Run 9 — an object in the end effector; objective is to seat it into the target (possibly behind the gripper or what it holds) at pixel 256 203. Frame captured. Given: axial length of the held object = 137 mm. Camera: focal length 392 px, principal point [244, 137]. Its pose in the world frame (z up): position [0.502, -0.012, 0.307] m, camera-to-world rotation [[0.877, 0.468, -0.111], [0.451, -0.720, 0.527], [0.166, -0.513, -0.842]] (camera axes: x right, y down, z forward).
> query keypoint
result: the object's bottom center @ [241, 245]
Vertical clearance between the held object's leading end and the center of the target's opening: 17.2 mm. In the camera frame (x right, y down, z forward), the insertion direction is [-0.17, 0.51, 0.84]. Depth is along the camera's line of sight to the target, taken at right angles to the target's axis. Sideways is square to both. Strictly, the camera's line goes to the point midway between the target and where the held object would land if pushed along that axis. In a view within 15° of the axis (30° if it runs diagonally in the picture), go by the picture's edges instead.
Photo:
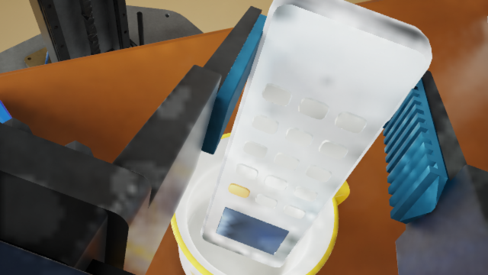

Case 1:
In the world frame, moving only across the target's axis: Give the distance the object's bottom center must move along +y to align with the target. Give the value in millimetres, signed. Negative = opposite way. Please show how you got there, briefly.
Move right ≈ -3.8 mm, along [1.00, -0.01, 0.00]
Move to the far side ≈ 32.7 mm, along [0.01, 1.00, 0.00]
y: -3.8 × -0.01 + 32.7 × 1.0 = 32.7 mm
So: 32.7
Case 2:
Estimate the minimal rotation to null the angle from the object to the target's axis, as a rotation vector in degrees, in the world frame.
[10, 1, 0]
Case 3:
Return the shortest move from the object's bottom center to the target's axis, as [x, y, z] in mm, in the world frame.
[-3.5, 32.7, 0.0]
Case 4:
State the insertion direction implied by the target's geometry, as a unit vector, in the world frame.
[0.00, 0.00, -1.00]
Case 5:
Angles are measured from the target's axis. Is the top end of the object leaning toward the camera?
No
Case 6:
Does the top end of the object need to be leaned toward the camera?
Yes
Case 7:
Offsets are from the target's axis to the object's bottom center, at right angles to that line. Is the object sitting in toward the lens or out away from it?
in
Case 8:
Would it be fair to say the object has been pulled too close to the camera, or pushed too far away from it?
pulled
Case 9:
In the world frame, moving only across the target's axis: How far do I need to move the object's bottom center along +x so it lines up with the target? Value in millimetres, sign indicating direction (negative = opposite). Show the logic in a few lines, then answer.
Move right ≈ -3.8 mm, along [1.00, -0.01, 0.00]
Move to the far side ≈ 32.7 mm, along [0.01, 1.00, 0.00]
x: -3.8 × 1.0 + 32.7 × 0.01 = -3.5 mm
So: -3.5
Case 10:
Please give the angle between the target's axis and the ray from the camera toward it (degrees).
25 degrees
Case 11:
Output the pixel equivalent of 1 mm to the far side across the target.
1.5
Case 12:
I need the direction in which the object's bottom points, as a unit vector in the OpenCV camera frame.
[-0.22, 0.64, 0.73]
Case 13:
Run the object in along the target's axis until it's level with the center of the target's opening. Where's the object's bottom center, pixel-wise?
[236, 254]
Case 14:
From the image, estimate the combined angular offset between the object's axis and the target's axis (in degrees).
10 degrees
